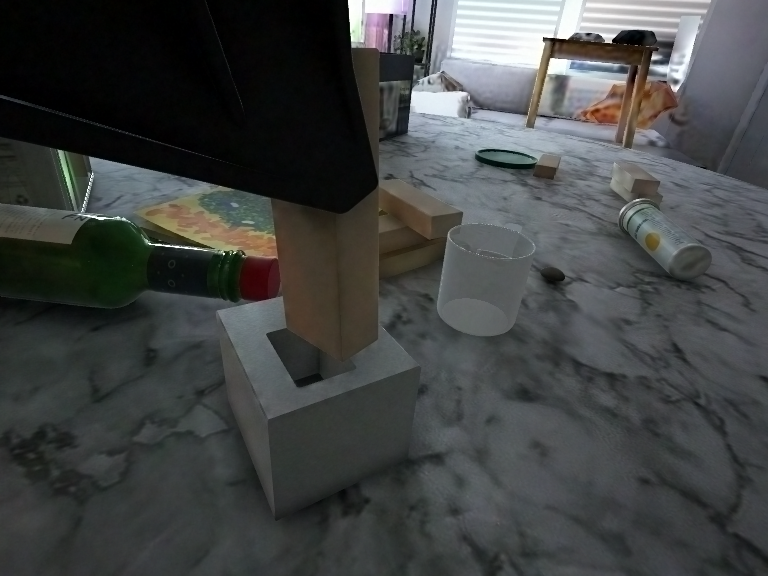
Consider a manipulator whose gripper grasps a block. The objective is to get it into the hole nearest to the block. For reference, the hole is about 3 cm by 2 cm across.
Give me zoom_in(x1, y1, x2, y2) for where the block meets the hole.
zoom_in(140, 100, 470, 430)
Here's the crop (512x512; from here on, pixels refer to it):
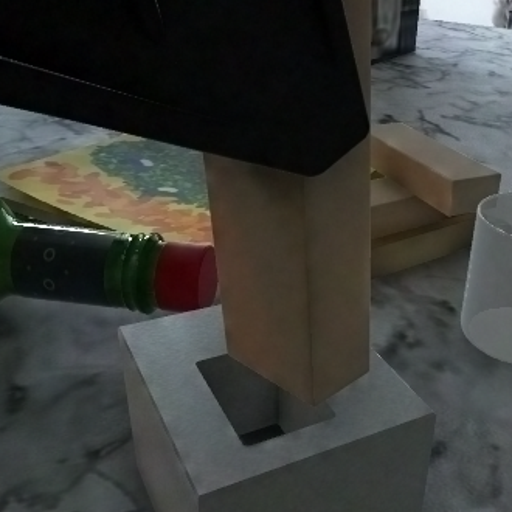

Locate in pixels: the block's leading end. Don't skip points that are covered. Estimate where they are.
[297, 363]

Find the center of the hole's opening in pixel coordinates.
[263, 388]

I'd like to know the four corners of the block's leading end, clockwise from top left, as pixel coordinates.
[225, 355], [283, 325], [371, 372], [314, 410]

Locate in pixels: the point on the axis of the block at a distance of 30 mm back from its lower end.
[288, 220]

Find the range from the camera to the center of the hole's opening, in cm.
14.5 cm

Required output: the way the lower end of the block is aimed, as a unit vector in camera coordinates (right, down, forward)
[-0.01, 0.87, 0.49]

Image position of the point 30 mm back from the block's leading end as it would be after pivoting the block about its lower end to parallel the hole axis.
[300, 221]

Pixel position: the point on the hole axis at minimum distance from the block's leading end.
[262, 338]

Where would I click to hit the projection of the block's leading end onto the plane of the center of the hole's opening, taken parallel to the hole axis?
[296, 414]

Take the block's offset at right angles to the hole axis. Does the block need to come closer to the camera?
No.

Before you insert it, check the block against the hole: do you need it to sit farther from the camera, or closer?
Farther

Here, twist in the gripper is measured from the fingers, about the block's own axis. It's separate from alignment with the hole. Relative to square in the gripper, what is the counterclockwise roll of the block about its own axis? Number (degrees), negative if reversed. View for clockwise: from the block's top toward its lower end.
+6

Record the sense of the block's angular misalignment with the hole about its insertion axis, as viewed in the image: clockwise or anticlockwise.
anticlockwise

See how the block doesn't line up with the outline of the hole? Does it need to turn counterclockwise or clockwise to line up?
clockwise

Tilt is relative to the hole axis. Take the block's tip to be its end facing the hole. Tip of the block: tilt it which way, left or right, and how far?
4° to the left

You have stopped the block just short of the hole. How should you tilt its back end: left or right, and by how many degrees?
Right, 4°

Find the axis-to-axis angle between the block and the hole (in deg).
4 degrees
